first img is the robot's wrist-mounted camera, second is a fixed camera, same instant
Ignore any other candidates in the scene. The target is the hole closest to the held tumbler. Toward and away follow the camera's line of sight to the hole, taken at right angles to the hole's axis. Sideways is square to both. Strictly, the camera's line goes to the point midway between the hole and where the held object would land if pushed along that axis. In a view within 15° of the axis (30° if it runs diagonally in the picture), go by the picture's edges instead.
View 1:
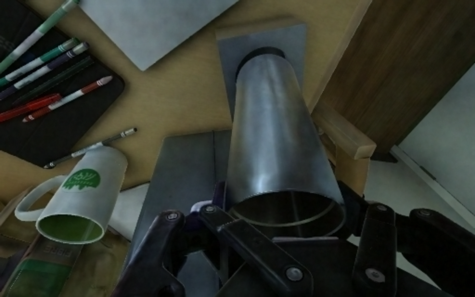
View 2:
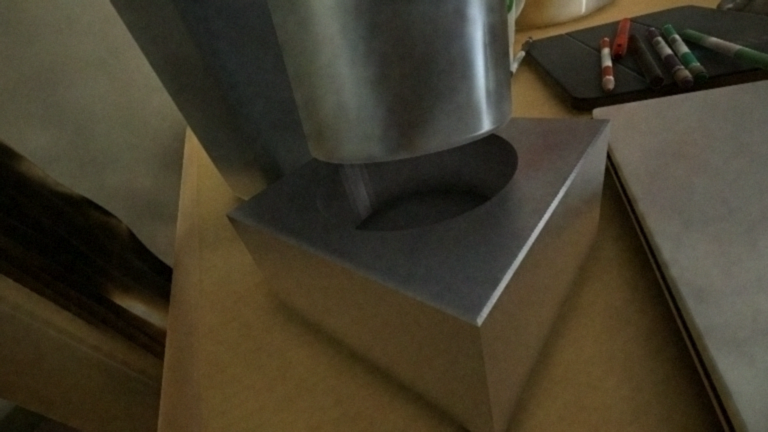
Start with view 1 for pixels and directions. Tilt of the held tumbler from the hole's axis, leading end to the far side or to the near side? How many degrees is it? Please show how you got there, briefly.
Leading end at [265, 82]
50 mm back along its center line: [268, 104]
If it were straight, that would be at [275, 100]
The difference has a component of 0.0 px to the near side
At about 0.76 px/mm, that's 0.0 / 0.76 = 0.0 mm
Its rear end leans asin(0.0 / 50) = 0° that way
Final answer: 0°

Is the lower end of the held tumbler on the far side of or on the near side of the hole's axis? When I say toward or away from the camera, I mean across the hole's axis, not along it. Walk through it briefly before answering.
View 1: leading end at [265, 82], hole at [264, 78]
View 2: leading end at [407, 133], hole at [411, 168]
Let g be the gap along the axis, d the offset away from view 1's camera, and s the offset to the right in view 1
s ≈ -1.4 mm
In view 1 it looks 5.1 mm out along the axis: 0.44 g + 0.9 d = 5.1
In view 2 it looks 13.3 mm out along the axis: 0.89 g + 0.14 d - 0.42 s = 13.3
Solving: g = 14.5 mm, d = -1.4 mm
Final answer: near side
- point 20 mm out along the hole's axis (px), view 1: [267, 84]
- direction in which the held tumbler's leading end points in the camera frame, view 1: [0.03, -0.71, 0.70]
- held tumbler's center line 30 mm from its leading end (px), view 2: [393, 47]
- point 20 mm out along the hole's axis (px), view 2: [400, 121]
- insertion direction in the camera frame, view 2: [0.24, 0.80, 0.54]
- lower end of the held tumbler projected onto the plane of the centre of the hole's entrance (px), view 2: [415, 166]
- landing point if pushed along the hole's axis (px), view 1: [263, 78]
